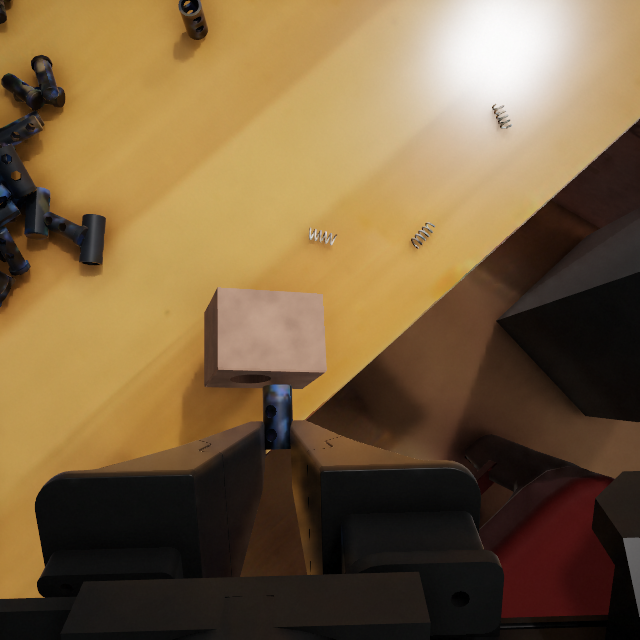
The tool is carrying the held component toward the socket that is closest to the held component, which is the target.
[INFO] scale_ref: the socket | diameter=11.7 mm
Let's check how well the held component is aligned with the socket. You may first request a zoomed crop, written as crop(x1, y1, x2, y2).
crop(190, 320, 370, 500)
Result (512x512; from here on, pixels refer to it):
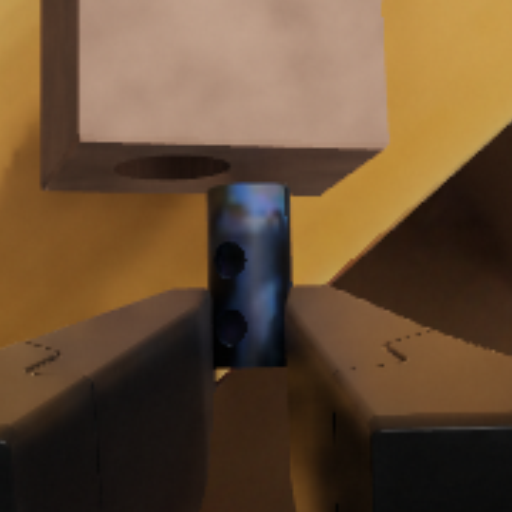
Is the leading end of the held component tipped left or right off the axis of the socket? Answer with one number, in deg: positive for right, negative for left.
0.3
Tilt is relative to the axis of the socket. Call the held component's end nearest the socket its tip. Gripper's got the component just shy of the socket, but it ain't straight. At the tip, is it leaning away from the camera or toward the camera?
Toward
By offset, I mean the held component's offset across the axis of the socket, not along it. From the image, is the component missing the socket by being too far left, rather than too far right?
No
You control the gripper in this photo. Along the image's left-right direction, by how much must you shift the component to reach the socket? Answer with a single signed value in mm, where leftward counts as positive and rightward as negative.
+7.6 mm
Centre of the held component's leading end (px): (248, 186)
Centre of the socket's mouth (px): (172, 168)
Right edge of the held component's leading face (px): (290, 185)
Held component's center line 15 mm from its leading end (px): (251, 337)
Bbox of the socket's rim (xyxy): [113, 155, 229, 180]
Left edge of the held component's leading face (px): (205, 187)
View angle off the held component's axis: 85.0°
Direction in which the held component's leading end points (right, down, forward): [-0.03, -0.98, 0.18]
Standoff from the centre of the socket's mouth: 2.3 mm
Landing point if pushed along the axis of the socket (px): (247, 163)
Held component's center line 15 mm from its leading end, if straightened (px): (252, 335)
